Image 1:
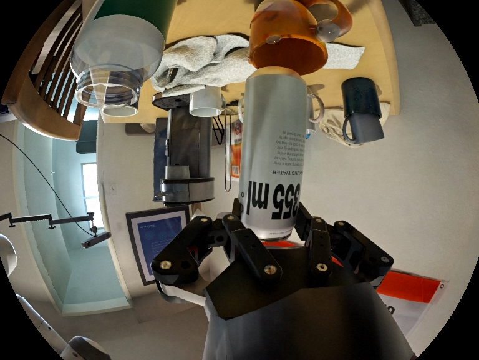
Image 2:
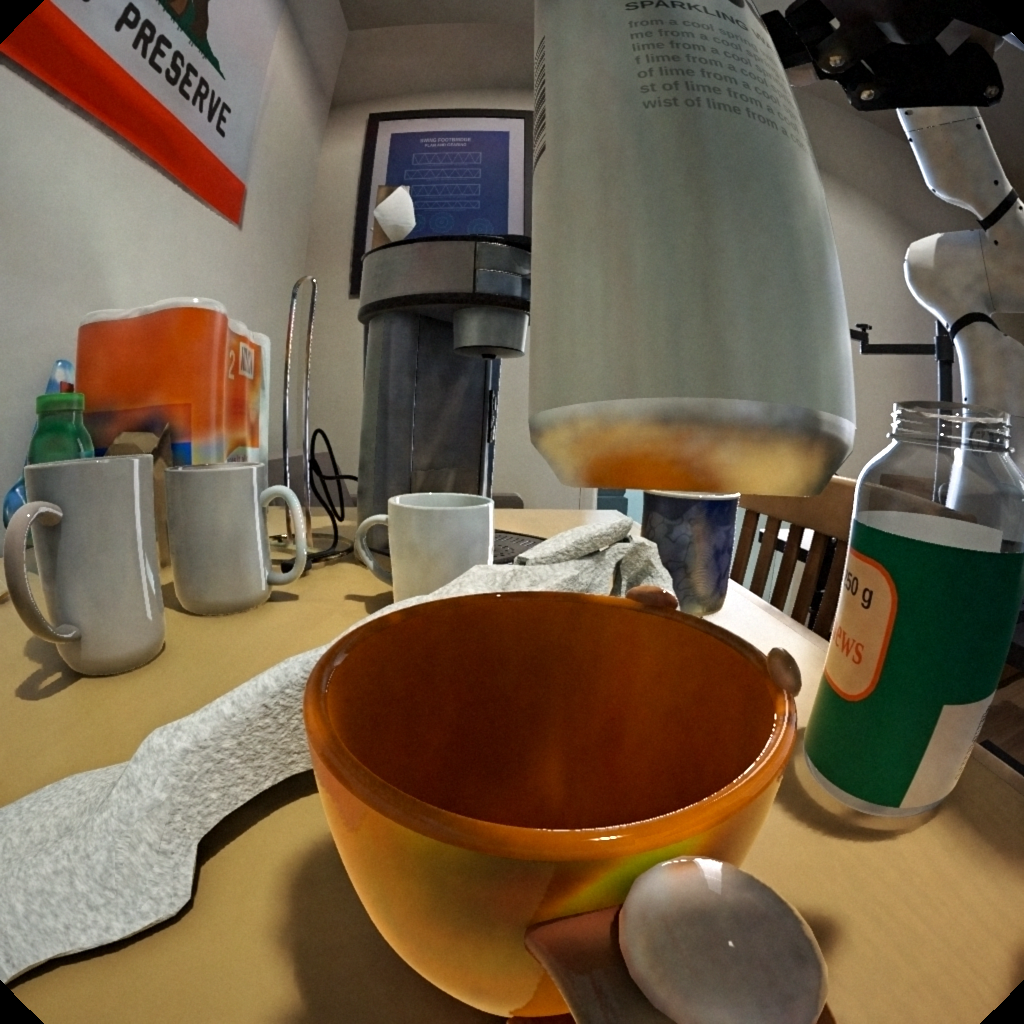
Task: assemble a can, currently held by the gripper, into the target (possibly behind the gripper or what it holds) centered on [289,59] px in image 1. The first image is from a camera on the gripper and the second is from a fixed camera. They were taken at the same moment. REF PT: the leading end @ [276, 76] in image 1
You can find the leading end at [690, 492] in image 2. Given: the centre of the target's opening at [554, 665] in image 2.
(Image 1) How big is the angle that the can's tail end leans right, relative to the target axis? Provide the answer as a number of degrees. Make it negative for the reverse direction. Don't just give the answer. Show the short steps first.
Leading end at [276, 76]
50 mm back along its center line: [274, 126]
If it were straight, that would be at [279, 126]
The difference has a component of 5.1 px left
At about 1.1 px/mm, that's 5.1 / 1.1 = 4.6 mm
Its tail end leans asin(4.6 / 50) = 5° that way, so its leading end points right
Answer: -5
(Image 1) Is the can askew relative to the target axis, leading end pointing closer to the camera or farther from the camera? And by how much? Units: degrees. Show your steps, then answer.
If it were straight, the can would be seen about 62° from end-on
It's seen about 65° from end-on
Its tail end leans 65 - 62 = 3° farther from the camera, so its leading end points closer to the camera
Answer: Closer, 3°
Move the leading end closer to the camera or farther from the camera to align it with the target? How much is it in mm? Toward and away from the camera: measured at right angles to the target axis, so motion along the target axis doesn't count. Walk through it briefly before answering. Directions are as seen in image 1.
Image 1: leading end at [276, 76], target at [289, 59]
Image 2: leading end at [690, 492], target at [554, 665]
Let g be the gap along the axis, d the offset away from image 1's camera, and s the offset to the right in image 1
s ≈ -15.1 mm
In image 1 it looks 15.6 mm out along the axis: 0.84 g + 0.55 d + 0.02 s = 15.6
In image 2 it looks 22.6 mm across the axis (right is positive): -0.91 d - 0.42 s = 22.6
Solving: g = 30.6 mm, d = -17.9 mm
Answer: Farther, 17.9 mm
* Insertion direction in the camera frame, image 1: [-0.02, -0.99, -0.10]
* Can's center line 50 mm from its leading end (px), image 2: [682, 234]
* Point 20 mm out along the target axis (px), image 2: [560, 556]
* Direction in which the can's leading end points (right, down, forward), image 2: [-0.03, 1.00, 0.06]
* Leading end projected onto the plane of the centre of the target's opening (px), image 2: [672, 653]
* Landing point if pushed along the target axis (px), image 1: [273, 51]
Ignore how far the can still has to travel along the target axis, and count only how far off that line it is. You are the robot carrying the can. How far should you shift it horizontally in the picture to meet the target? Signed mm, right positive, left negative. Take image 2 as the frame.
-21.5 mm
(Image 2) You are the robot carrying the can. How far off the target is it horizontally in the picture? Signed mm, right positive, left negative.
+21.5 mm
